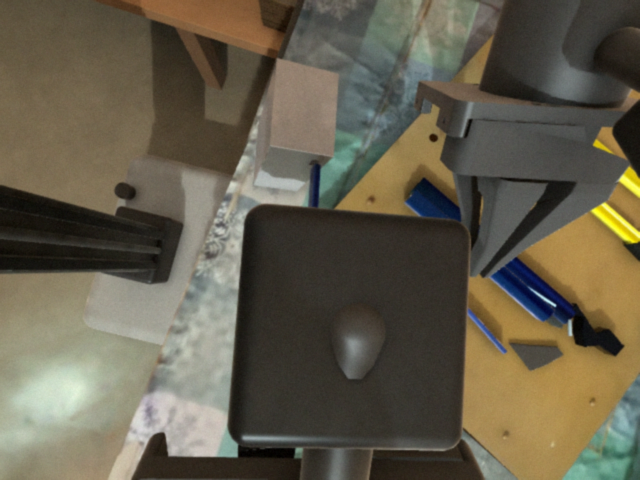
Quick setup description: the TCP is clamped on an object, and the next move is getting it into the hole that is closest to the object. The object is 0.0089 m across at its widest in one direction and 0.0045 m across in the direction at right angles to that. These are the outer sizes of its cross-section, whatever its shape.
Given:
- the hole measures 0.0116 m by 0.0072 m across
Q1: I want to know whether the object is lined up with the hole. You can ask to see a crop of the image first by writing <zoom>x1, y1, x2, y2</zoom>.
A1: <zoom>280, 130, 380, 230</zoom>
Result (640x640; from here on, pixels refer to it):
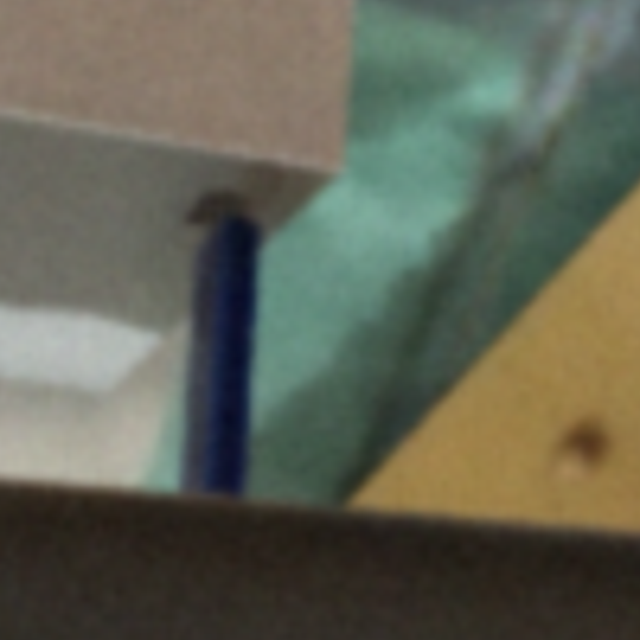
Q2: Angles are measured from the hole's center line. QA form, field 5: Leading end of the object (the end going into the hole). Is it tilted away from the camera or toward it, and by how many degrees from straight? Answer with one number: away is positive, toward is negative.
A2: 9°
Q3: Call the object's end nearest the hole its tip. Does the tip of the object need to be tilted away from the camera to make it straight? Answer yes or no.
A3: no
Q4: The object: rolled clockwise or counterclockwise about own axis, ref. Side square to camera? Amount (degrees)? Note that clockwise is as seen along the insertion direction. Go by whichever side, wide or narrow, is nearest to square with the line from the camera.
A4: Can't tell exactly from this view: somewhere between 26 deg clockwise and 10 deg counterclockwise. I'd look again from closer, or from another side.
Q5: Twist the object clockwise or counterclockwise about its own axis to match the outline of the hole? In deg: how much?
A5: Can't tell exactly from this view: somewhere between 18 deg clockwise and 18 deg counterclockwise. I'd look again from closer, or from another side.
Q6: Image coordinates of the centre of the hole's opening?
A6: x=227, y=210
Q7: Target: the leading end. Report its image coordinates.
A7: x=228, y=234
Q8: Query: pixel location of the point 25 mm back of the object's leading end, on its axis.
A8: x=214, y=454
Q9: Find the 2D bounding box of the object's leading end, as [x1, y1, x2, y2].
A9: [194, 212, 264, 256]
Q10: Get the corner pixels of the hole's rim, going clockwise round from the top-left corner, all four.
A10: x=209, y=188, x=276, y=199, x=243, y=231, x=180, y=221
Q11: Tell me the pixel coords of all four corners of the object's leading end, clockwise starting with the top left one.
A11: x=224, y=212, x=264, y=222, x=232, y=256, x=194, y=247
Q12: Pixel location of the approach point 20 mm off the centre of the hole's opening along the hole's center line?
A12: x=214, y=396
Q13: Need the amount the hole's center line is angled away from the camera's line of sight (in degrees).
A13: 71 deg
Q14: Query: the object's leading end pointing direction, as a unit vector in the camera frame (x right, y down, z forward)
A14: [0.05, -0.97, 0.25]
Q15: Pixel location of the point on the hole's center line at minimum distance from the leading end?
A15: x=226, y=228
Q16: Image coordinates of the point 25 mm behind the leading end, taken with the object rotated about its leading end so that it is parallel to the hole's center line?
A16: x=213, y=465
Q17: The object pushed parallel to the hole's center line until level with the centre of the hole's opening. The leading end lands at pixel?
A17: x=229, y=217
